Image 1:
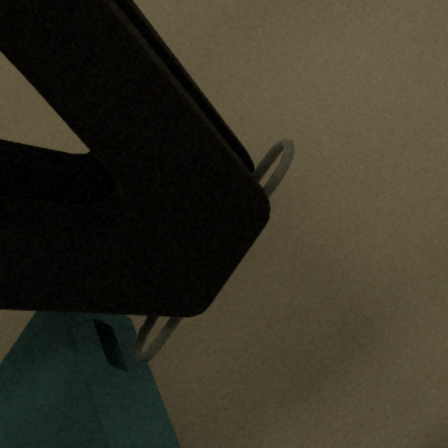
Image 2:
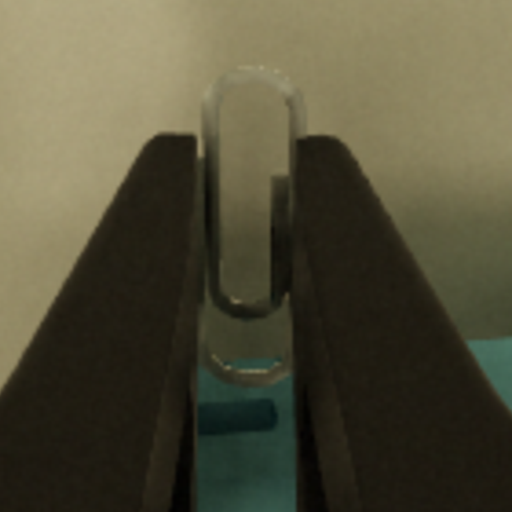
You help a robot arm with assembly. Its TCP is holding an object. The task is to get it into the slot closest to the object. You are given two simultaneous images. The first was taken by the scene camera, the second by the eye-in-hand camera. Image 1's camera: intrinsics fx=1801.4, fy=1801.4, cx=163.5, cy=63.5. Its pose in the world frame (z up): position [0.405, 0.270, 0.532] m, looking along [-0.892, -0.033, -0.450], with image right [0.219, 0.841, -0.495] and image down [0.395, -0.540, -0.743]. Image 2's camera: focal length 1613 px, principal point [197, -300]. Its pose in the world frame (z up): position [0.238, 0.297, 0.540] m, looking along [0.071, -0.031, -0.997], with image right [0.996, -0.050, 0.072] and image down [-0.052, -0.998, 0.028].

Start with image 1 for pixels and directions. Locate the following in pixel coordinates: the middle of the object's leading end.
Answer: [134, 359]
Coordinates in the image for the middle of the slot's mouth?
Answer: [110, 344]
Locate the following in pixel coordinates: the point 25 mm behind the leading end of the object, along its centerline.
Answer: [268, 171]
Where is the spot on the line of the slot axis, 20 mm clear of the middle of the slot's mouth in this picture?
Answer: [213, 195]
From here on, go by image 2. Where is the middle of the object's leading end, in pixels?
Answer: [246, 385]
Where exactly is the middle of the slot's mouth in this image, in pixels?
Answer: [210, 419]
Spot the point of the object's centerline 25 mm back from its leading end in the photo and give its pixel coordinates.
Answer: [245, 117]
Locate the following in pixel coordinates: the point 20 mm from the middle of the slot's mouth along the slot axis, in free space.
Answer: [207, 211]
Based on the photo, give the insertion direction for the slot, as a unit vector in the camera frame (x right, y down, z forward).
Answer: [0.01, 0.89, 0.46]
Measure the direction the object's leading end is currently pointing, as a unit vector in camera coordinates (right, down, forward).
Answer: [0.01, 0.89, 0.45]
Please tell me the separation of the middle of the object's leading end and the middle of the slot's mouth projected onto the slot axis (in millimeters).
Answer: 0.8 mm
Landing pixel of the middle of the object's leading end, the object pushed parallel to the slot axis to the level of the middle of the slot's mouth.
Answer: [246, 393]
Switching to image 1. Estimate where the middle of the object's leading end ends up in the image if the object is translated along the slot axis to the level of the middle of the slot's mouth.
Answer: [130, 365]
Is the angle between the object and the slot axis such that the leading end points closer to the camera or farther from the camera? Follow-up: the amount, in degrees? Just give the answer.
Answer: 0°
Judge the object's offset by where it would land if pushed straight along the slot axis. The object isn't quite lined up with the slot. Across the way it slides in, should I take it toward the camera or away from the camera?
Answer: away
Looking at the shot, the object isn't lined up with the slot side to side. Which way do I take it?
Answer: Left
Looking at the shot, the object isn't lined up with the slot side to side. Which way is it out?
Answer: Right
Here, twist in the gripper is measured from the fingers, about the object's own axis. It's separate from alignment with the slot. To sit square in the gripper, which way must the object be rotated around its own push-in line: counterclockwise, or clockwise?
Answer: It must be rotated counterclockwise, by 5 degrees.
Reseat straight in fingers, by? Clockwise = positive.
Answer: -5°
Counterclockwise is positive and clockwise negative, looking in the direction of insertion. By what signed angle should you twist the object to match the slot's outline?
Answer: +11°
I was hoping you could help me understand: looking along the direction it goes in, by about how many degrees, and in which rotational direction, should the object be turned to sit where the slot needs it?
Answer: 11° counterclockwise
